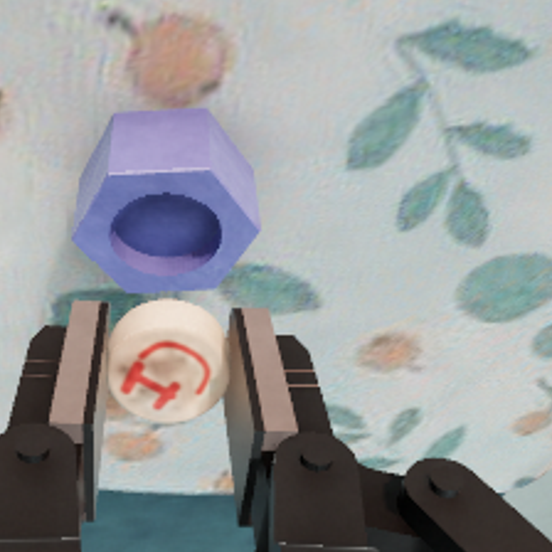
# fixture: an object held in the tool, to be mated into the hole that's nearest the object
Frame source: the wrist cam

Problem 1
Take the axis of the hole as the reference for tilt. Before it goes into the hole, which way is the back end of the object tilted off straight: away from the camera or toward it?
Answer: The back end is tilted 18° toward the camera.
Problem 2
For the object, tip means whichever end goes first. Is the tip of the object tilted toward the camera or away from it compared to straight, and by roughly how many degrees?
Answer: Away from the camera, 18°
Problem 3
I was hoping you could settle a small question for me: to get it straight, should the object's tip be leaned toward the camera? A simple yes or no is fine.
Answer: Yes
